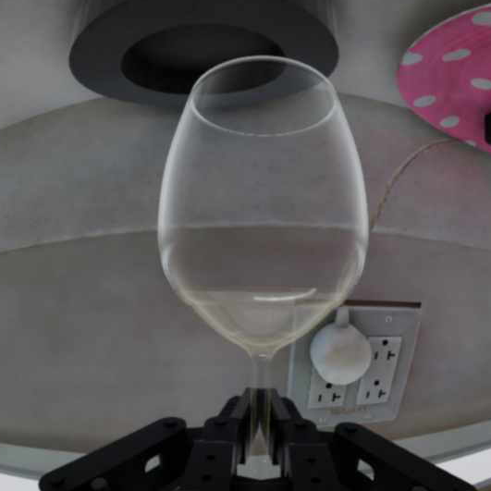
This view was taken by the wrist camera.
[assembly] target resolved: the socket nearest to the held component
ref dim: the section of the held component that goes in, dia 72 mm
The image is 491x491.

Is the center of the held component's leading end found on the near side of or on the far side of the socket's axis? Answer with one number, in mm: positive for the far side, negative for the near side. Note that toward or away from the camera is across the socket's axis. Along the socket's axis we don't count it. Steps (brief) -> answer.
Leading end at (263, 102), socket at (203, 66)
Gap along the axis ≈ 17.9 mm
Pushed straight in, it lands at (263, 70)
Its miss has a component of 4.6 px to the far side
Scale that way ≈ 0.92 px/mm
Offset = 4.6 / 0.92 = 5.0 mm
=> 5.0
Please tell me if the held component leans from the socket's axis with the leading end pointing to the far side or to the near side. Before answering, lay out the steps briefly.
If it were straight, the held component would be seen about 68° from end-on
It's seen about 53° from end-on
Its back end leans 68 - 53 = 15° to the near side, so its leading end points to the far side
=> far side
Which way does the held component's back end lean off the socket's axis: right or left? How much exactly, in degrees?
1° left
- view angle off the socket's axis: 61°
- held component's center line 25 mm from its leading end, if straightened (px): (263, 151)
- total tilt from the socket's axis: 15°
